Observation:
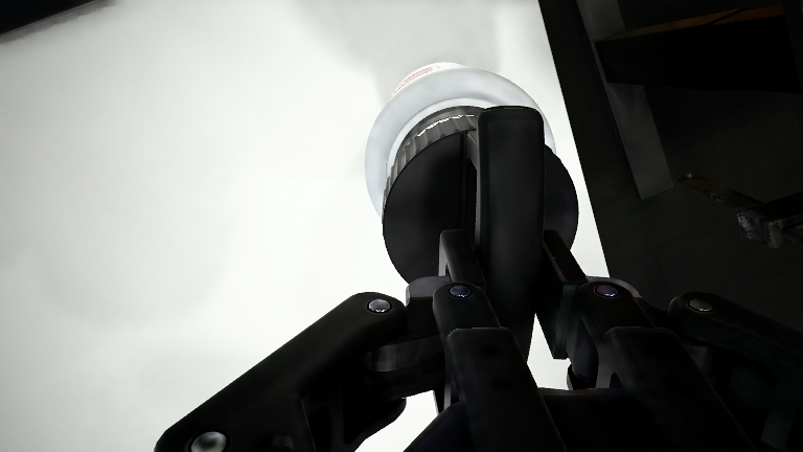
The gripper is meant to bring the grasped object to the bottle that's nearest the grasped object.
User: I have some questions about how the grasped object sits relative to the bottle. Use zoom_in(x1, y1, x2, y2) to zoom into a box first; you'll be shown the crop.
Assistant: zoom_in(290, 40, 620, 370)
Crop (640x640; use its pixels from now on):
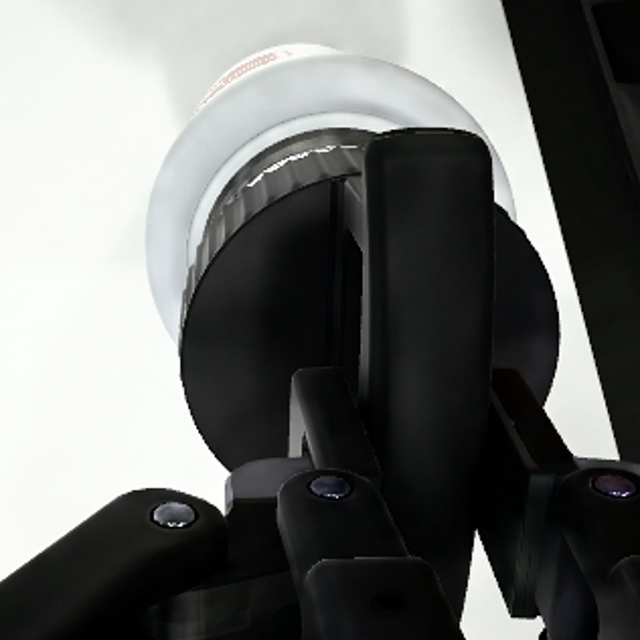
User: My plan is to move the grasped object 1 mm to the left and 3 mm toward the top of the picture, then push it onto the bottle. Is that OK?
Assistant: Not yet. Tilt the grasped object's tail end 4 degrees to the left and 7 degrees toward the top of the picture, pivoting on its leading end. Then make that move, and guide it straight on.
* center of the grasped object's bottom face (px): (352, 314)
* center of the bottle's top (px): (340, 280)
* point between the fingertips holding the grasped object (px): (402, 425)
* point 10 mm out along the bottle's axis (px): (344, 291)
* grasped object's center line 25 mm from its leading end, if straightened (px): (364, 350)
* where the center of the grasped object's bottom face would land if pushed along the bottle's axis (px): (346, 296)
